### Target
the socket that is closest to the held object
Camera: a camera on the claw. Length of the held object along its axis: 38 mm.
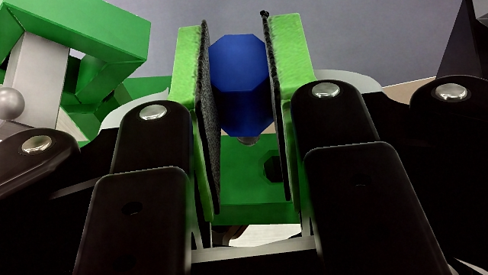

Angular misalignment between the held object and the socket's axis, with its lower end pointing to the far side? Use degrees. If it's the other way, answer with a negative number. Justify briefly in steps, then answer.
Lower end at [249, 140]
30 mm back along its center line: [240, 81]
If it were straight, that would be at [234, 85]
The difference has a component of 2.1 px to the far side
At about 3.63 px/mm, that's 2.1 / 3.63 = 0.6 mm
Its top leans asin(0.6 / 30) = 1° that way, so its lower end points to the near side
So: -1
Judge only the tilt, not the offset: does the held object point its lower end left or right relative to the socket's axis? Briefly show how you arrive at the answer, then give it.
Lower end at [249, 140]
30 mm back along its center line: [240, 81]
If it were straight, that would be at [234, 85]
The difference has a component of 7.0 px right
At about 4.28 px/mm, that's 7.0 / 4.28 = 1.6 mm
Its top leans asin(1.6 / 30) = 3° that way, so its lower end points left
So: left
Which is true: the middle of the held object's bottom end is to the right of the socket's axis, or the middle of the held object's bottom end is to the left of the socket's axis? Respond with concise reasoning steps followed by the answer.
Lower end at [249, 140], socket at [277, 167]
Gap along the axis ≈ 20.8 mm
Pushed straight in, it lands at [257, 169]
Its miss has a component of 20.1 px left
Scale that way ≈ 3.2 px/mm
Offset = 20.1 / 3.2 = 6.3 mm
So: left
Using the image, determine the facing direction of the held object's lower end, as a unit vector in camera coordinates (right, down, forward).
[0.08, 0.47, 0.88]
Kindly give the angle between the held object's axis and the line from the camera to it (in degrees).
28 degrees
